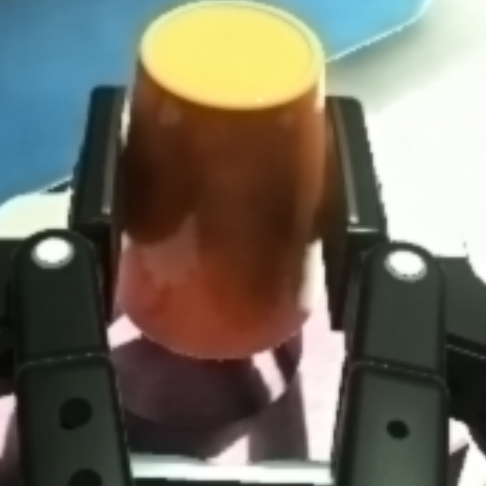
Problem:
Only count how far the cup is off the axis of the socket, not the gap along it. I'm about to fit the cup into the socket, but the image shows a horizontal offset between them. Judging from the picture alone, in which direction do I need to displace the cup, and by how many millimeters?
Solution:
Left, 3.8 mm.
